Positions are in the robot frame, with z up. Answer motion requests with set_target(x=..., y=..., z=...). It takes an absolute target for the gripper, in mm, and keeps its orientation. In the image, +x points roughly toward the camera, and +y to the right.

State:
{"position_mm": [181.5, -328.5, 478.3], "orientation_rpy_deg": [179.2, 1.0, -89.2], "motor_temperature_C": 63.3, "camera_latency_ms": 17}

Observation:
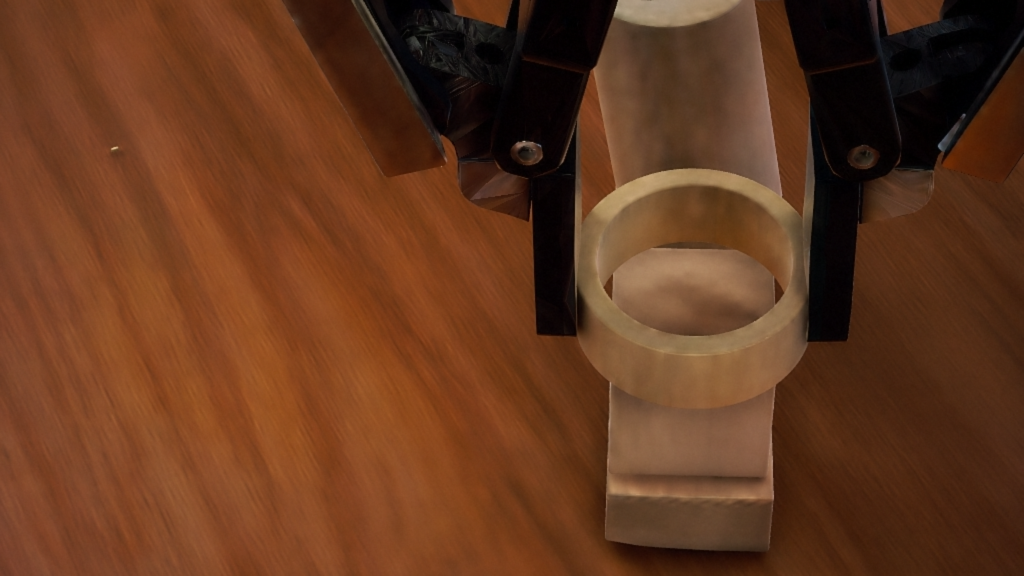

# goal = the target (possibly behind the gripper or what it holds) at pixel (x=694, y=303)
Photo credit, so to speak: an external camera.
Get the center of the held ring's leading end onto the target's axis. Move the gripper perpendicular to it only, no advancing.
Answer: set_target(x=172.7, y=-328.2, z=478.3)
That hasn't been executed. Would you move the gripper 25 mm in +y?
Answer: set_target(x=181.5, y=-303.5, z=478.3)
